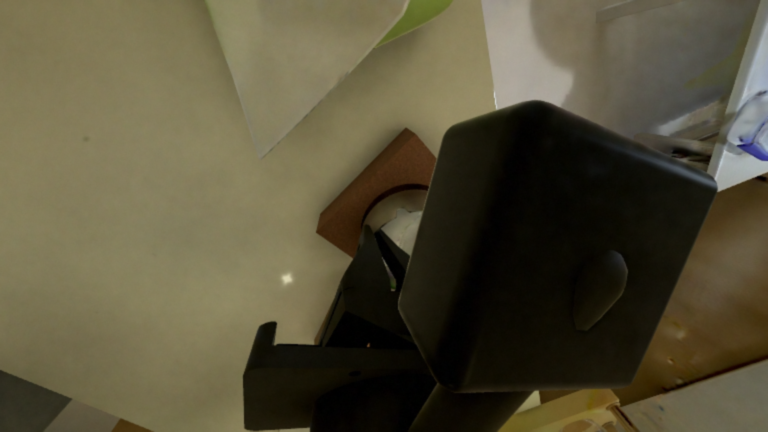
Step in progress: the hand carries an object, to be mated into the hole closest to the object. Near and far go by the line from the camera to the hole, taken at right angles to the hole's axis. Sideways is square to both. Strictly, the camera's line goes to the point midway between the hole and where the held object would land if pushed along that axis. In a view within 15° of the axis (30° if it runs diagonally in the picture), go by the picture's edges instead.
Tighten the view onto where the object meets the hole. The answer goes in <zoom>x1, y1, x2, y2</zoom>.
<zoom>320, 140, 470, 290</zoom>
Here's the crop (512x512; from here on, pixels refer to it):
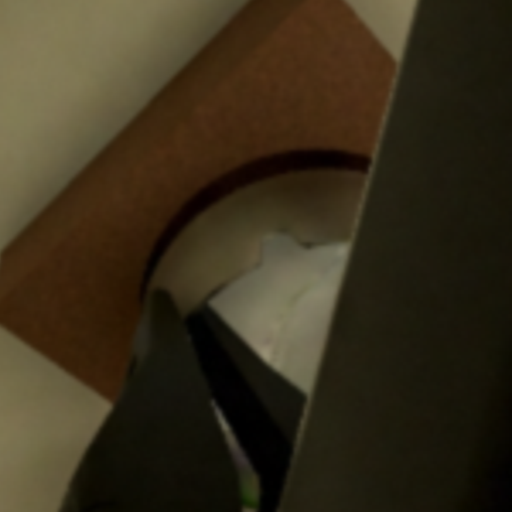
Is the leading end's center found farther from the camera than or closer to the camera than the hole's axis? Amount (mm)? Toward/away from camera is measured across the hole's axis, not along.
Closer, 0.4 mm
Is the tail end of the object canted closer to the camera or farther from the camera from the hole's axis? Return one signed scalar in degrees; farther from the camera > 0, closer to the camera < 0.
5
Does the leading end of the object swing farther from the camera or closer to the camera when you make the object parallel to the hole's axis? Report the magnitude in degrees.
Farther, 5 deg
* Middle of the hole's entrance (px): [300, 300]
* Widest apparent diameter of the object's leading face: 324 px
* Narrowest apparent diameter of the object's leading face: 249 px
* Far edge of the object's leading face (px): [346, 413]
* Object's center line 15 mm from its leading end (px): [317, 348]
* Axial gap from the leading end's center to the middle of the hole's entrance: 5.3 mm
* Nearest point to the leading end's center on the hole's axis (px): [305, 311]
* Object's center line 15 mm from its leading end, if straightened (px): [316, 344]
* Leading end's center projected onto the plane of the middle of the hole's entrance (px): [298, 299]
